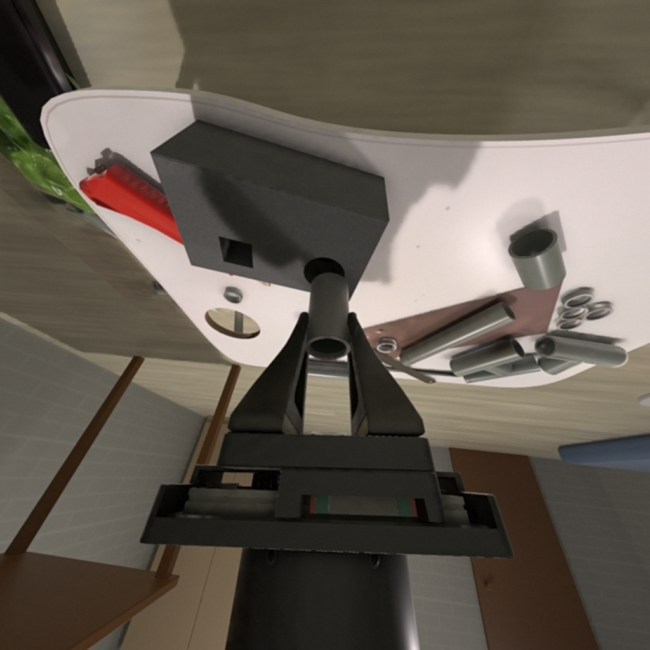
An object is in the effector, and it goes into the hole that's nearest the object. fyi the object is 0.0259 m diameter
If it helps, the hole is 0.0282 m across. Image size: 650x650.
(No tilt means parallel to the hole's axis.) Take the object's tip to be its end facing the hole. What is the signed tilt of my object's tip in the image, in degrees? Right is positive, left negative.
-3°

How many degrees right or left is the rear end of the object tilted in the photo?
3° right.

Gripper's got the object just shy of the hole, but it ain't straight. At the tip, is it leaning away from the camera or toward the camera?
Away

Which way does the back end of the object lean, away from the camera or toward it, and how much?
Toward the camera, 3 degrees.

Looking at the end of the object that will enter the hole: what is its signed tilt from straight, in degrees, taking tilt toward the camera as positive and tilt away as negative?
-3°

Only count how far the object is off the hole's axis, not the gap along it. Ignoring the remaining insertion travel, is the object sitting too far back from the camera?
Yes.

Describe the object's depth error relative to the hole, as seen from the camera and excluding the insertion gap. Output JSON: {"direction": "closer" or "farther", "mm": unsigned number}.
{"direction": "farther", "mm": 7.8}

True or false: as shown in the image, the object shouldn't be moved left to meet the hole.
False

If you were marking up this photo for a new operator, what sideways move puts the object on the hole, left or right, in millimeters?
Left, 4.9 mm

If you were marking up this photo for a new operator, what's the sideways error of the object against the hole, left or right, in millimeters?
Right, 4.9 mm
